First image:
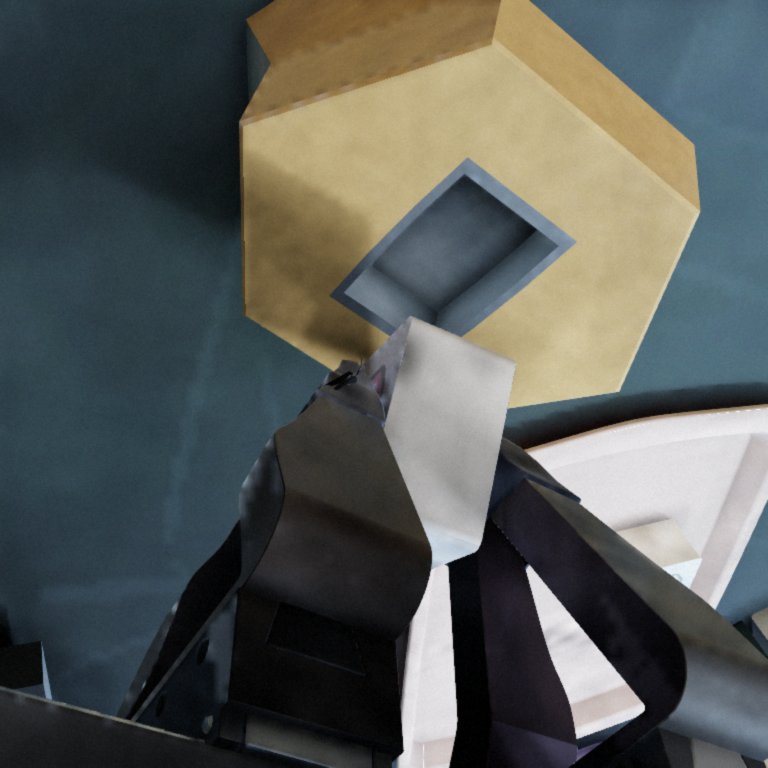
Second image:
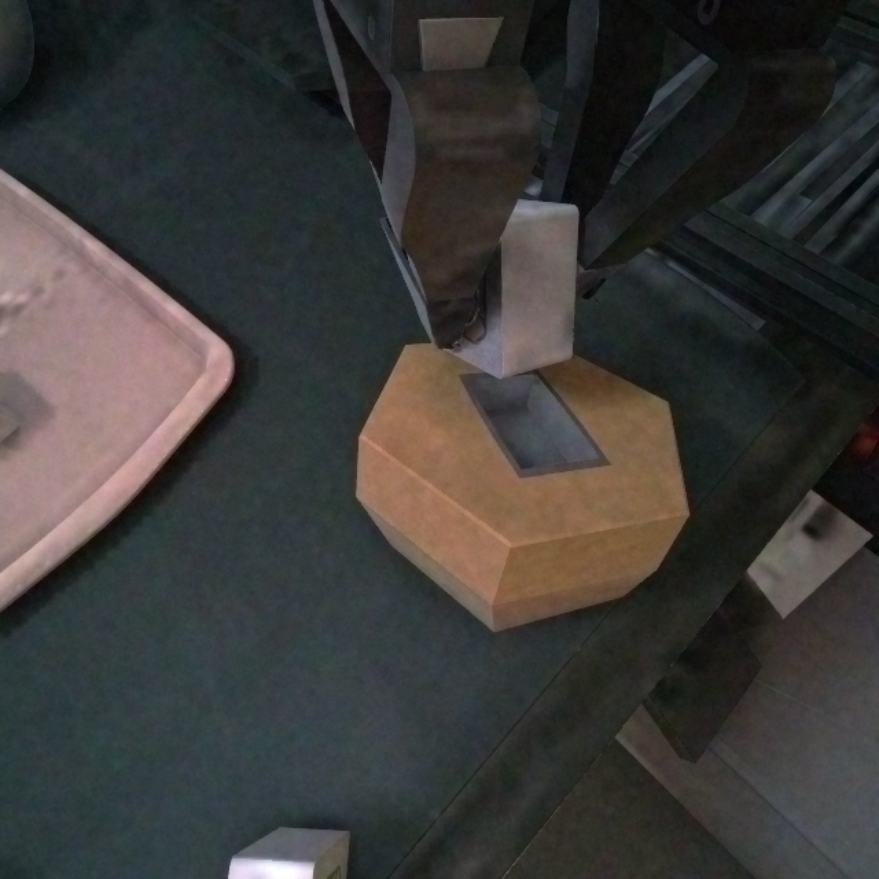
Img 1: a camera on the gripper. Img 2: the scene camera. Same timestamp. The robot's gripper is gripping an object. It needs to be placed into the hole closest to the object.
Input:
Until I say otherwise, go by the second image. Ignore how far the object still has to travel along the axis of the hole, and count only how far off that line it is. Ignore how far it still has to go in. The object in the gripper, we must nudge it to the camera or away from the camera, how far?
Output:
To the camera, 7.1 mm.

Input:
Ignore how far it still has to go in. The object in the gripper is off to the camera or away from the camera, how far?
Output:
Away from the camera, 7.1 mm.

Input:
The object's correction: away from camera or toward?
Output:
Toward the camera.

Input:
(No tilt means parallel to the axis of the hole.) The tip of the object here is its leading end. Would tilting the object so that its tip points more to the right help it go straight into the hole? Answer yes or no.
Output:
no

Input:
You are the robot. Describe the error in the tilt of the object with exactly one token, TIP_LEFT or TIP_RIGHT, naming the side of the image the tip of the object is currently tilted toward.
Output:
TIP_RIGHT

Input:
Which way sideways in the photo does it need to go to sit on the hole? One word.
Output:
right

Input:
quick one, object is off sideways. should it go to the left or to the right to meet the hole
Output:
to the right

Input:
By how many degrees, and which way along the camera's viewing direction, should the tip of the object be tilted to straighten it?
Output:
9° away from the camera

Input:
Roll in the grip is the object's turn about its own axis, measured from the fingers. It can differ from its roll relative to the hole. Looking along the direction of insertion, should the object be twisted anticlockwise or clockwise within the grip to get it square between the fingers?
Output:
clockwise

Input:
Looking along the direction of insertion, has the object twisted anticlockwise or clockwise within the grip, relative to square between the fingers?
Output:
anticlockwise

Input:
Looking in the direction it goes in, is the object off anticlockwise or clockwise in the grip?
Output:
anticlockwise

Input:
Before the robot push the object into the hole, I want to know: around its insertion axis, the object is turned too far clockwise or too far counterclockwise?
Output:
Too far counterclockwise

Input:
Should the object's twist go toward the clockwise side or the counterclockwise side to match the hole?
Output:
clockwise
